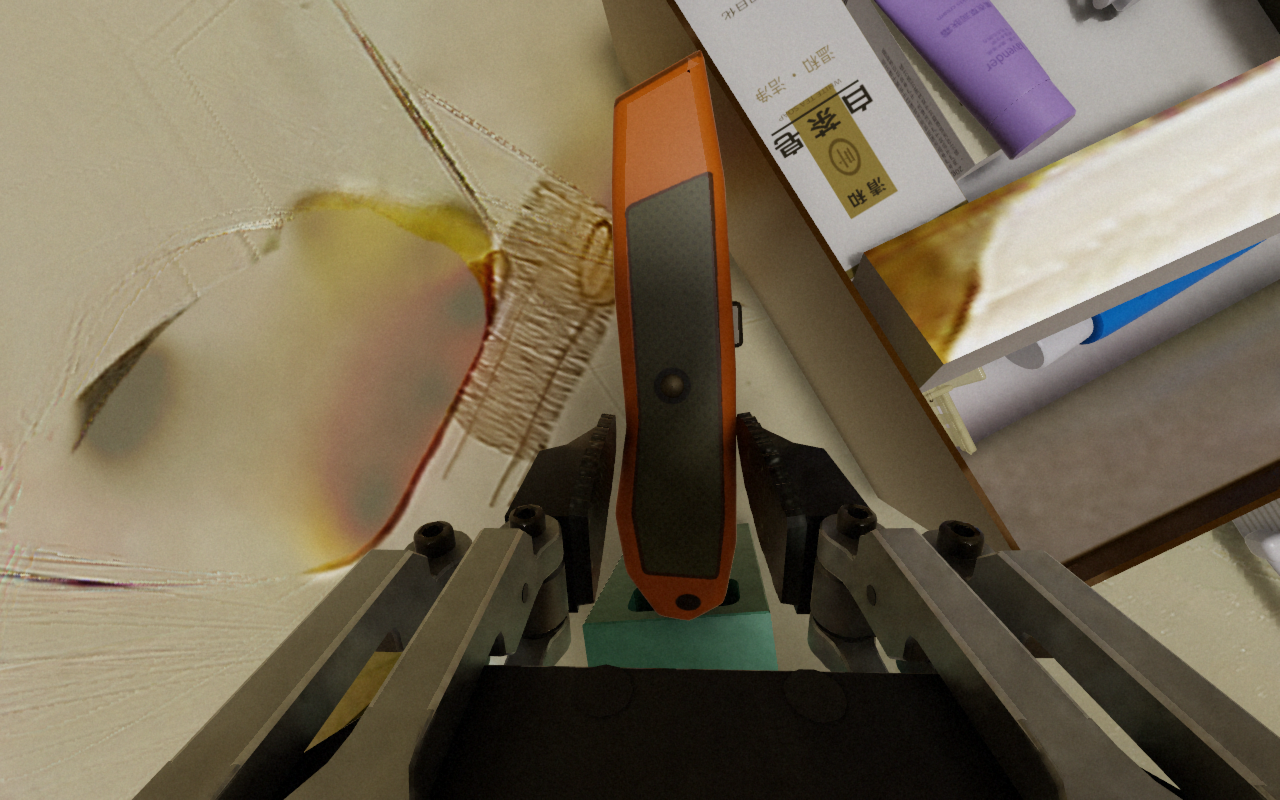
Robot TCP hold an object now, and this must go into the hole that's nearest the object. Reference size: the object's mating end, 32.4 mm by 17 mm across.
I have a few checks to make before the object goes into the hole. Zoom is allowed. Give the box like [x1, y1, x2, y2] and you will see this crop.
[320, 130, 990, 800]
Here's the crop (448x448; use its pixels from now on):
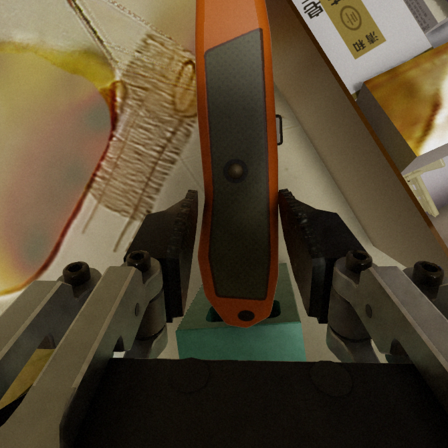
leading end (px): (242, 319)
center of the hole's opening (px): (243, 310)
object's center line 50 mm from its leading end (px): (237, 213)
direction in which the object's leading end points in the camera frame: [0.05, 0.98, 0.20]
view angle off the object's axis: 55°
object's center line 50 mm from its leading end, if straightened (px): (226, 210)
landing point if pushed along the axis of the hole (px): (243, 328)

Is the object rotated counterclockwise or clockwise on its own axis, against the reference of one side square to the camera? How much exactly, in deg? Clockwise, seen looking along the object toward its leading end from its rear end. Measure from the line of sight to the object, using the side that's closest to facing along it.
clockwise, 3°

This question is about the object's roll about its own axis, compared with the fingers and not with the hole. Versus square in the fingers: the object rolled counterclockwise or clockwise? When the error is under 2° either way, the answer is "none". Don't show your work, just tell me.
clockwise

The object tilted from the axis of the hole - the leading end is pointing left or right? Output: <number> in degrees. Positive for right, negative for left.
-5

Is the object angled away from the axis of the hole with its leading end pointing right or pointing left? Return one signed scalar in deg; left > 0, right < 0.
5

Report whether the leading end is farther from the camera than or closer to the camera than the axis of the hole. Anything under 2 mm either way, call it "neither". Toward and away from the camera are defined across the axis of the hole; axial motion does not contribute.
closer

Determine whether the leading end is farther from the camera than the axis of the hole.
no

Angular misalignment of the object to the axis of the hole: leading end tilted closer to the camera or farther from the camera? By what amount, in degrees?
farther, 11°

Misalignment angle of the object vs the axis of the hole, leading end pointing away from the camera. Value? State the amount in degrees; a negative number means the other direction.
11
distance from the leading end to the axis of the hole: 19.5 mm
